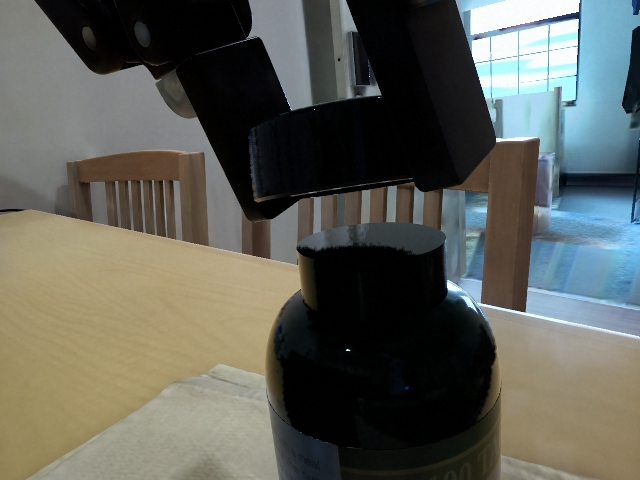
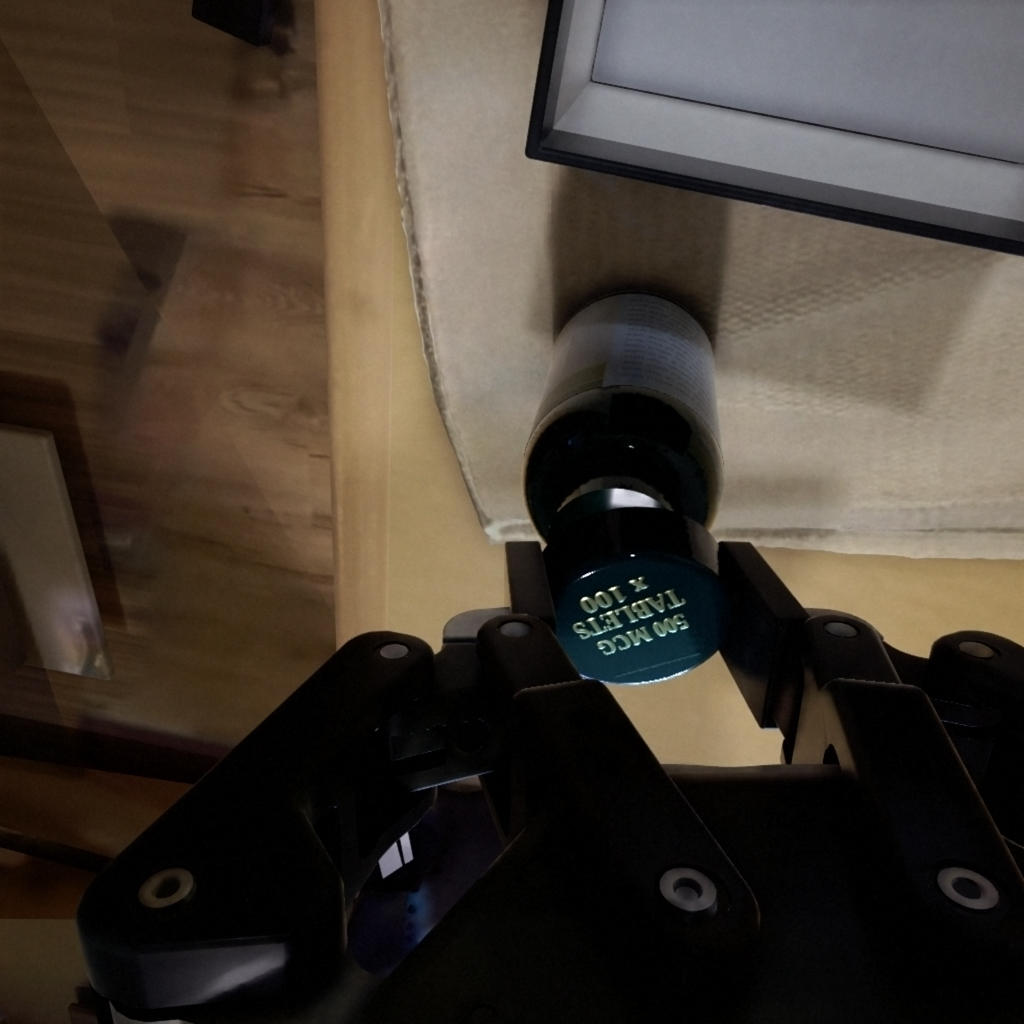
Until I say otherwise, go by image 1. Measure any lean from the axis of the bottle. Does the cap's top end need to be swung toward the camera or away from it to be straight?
The top end needs to be swung toward the camera.
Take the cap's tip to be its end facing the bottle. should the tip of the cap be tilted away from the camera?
yes
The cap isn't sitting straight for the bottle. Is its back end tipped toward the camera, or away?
Away
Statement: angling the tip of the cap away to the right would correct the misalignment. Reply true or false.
false
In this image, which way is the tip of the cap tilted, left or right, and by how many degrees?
Right, 3.2 degrees
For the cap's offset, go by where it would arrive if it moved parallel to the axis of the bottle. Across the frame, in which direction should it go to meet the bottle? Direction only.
right
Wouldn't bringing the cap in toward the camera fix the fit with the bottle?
Yes
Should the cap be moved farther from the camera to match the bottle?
No
